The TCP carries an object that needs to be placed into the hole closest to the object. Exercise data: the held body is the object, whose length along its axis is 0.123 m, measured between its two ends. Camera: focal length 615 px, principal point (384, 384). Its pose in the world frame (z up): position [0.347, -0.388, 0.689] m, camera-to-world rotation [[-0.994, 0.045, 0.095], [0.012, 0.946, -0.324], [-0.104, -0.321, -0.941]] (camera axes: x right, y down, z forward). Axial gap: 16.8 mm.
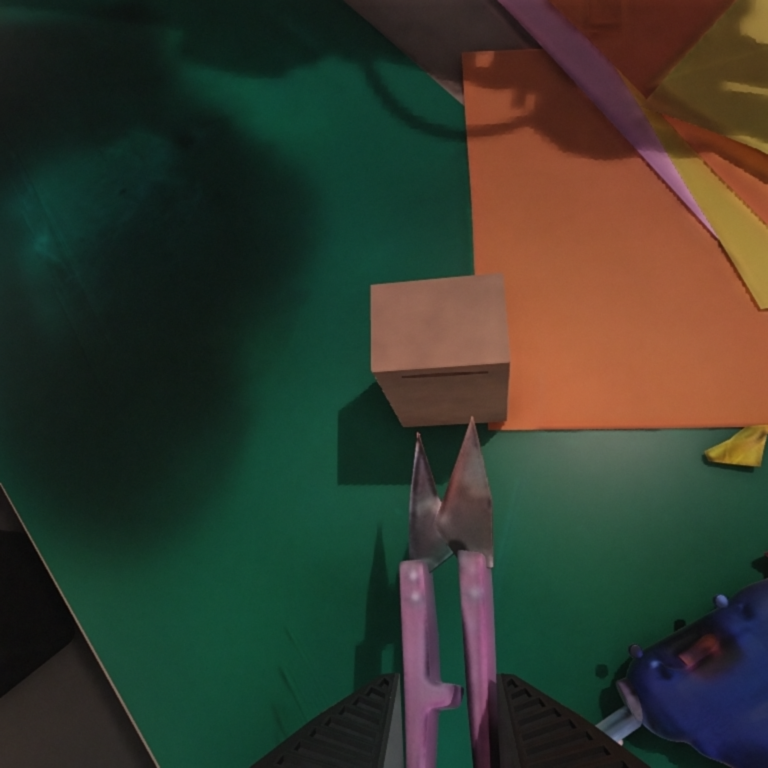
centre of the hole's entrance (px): (444, 374)

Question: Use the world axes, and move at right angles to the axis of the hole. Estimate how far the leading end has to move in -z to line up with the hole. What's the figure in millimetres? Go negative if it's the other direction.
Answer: -0.2

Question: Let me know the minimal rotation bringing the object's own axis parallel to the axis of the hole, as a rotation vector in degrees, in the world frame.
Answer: [-13, 0, 0]
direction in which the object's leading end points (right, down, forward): [0.01, -0.85, 0.53]

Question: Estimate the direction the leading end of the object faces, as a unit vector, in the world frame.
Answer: [0.00, -0.97, -0.23]
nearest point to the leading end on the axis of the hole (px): (446, 424)
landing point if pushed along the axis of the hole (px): (442, 374)

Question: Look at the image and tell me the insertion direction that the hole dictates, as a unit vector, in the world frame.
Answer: [0.00, -1.00, 0.00]

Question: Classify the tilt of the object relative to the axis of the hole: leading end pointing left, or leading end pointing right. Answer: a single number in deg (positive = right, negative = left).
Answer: 0
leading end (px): (444, 424)

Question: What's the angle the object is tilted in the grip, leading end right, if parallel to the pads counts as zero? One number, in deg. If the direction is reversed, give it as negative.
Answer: 0
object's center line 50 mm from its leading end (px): (452, 585)

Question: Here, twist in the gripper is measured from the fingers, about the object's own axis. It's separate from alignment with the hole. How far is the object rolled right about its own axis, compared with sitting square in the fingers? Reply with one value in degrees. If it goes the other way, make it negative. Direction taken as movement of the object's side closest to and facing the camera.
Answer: -28

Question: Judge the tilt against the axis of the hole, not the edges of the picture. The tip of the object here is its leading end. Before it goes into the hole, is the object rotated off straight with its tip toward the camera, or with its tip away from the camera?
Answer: It's rotated with its tip away from the camera.

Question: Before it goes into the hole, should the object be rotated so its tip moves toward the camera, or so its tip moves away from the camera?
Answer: It should be rotated so its tip moves toward the camera.
